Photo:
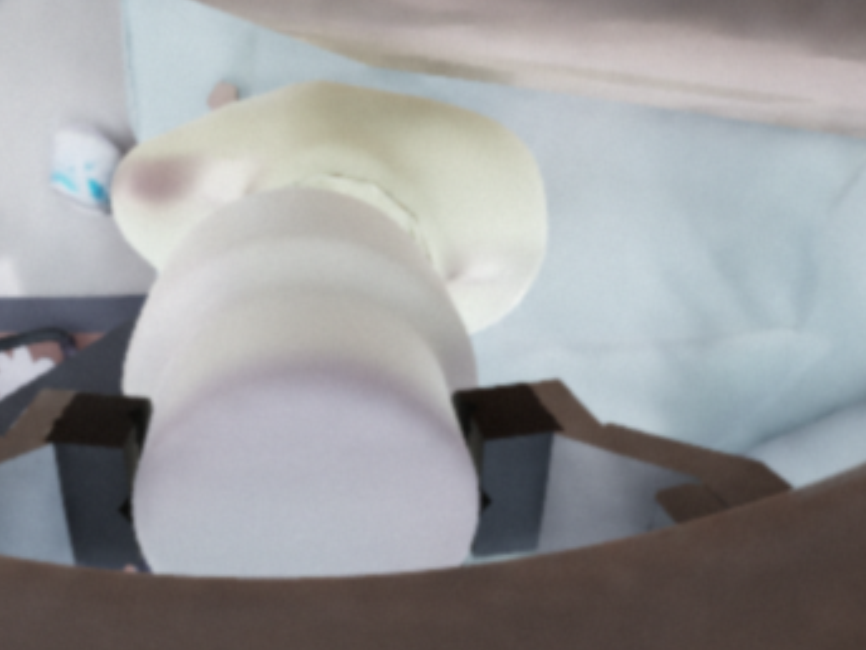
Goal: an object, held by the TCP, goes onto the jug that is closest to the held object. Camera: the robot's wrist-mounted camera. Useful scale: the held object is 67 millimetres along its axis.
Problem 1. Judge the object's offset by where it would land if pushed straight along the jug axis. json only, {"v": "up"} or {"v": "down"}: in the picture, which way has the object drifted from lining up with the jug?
{"v": "down"}

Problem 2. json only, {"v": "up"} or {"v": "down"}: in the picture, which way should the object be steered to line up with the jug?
{"v": "up"}

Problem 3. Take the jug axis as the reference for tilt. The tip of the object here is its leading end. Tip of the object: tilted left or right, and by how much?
Left by 13°

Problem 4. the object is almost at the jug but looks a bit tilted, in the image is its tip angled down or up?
its tip is angled up.

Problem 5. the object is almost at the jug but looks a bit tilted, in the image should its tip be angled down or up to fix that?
its tip should be angled down.
